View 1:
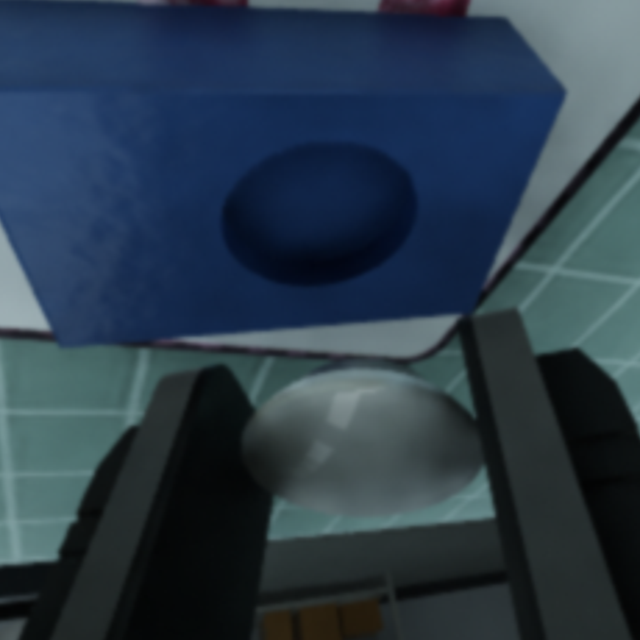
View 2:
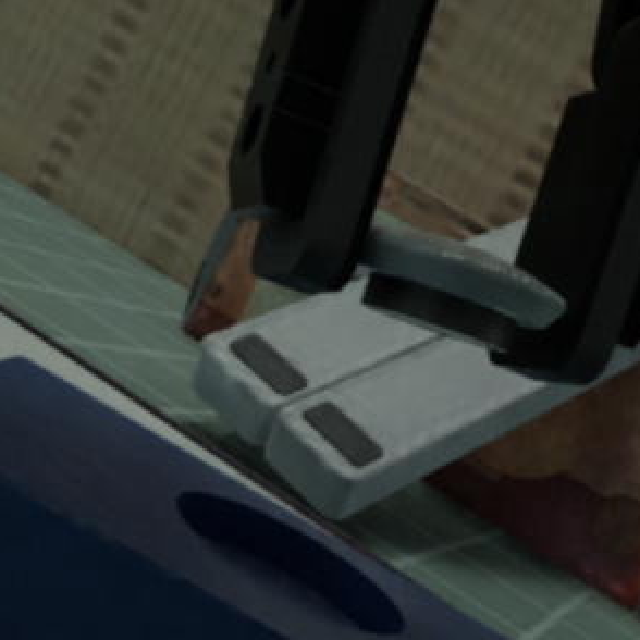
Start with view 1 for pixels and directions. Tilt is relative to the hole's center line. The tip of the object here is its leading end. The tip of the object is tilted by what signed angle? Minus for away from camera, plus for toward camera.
-9°
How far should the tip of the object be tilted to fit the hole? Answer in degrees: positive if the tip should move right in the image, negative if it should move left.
-11°
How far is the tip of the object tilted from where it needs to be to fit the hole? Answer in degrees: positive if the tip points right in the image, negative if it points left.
+11°
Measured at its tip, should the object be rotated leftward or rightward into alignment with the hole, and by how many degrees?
Leftward, 11°
